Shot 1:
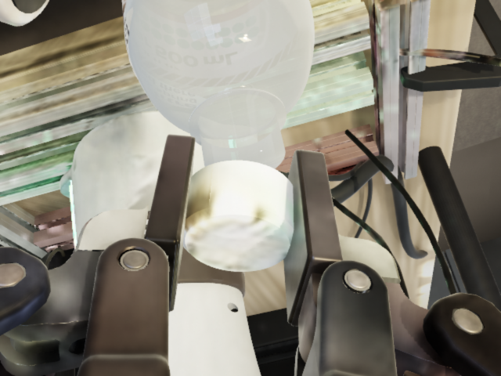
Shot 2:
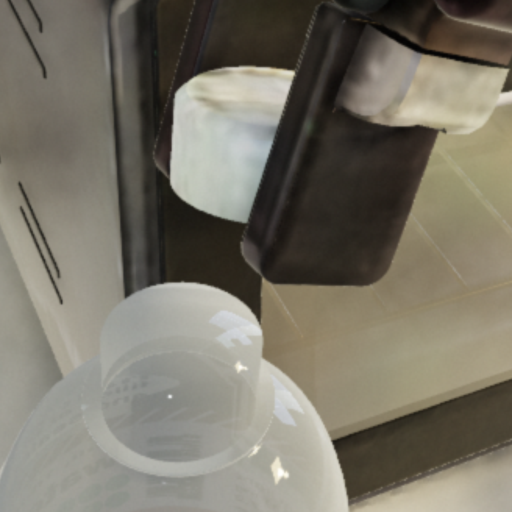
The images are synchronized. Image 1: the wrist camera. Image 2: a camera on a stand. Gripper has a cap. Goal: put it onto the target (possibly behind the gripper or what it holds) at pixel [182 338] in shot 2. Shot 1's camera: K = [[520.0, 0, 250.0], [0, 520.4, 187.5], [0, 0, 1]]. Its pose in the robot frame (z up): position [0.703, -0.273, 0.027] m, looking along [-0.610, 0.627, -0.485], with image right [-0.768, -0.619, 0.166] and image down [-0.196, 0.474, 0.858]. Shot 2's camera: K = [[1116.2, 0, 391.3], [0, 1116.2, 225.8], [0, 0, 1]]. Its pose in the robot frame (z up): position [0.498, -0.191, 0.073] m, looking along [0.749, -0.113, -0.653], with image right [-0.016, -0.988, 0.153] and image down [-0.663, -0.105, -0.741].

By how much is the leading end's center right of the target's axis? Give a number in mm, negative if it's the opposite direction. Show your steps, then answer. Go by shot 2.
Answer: Leading end at (263, 184), target at (182, 338)
Gap along the axis ≈ 20.5 mm
Pushed straight on, it lands at (253, 282)
Its miss has a component of 66.0 px right
Scale that way ≈ 6.52 px/mm
Offset = 66.0 / 6.52 = 10.1 mm
Answer: +10.1
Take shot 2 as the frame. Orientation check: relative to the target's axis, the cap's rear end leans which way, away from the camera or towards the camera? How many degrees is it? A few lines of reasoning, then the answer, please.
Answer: If it were straight, the cap would be seen about 50° from end-on
It's seen about 65° from end-on
Its rear end leans 65 - 50 = 15° away from the camera, so its leading end points towards the camera
Answer: away, 15 deg
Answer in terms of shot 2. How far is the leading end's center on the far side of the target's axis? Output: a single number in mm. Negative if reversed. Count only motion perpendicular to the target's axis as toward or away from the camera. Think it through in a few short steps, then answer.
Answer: Shot 2: leading end at (263, 184), target at (182, 338)
Shot 1: leading end at (240, 196), target at (245, 159)
Let g be the gap along the axis, d the offset away from shot 2's camera, and s the offset to the right in shot 2
s ≈ 10.1 mm
In shot 2 it looks 23.0 mm out along the axis: 0.67 g + 0.74 d - 0.03 s = 23.0
In shot 1 it looks 8.8 mm out along the axis: 0.85 g - 0.35 d - 0.4 s = 8.8
Solving: g = 20.4 mm, d = 13.0 mm
Answer: +13.0
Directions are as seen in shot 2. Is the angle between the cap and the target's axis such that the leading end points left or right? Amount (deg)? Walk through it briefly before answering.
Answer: Leading end at (263, 184)
10 mm back along its center line: (269, 121)
If it were straight, that would be at (268, 130)
The difference has a component of 0.5 px right
At about 7.04 px/mm, that's 0.5 / 7.04 = 0.1 mm
Its rear end leans asin(0.1 / 10) = 1° that way, so its leading end points left
Answer: left, 1 deg
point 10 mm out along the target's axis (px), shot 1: (250, 188)
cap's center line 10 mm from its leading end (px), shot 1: (238, 230)
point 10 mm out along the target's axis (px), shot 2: (184, 291)
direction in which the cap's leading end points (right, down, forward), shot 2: [-0.14, 0.89, 0.44]
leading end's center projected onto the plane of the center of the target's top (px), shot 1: (228, 129)
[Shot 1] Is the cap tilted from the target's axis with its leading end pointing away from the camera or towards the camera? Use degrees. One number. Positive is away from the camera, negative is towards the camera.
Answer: +10
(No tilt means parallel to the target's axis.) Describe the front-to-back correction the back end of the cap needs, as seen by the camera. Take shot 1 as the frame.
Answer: Leaning away from the camera
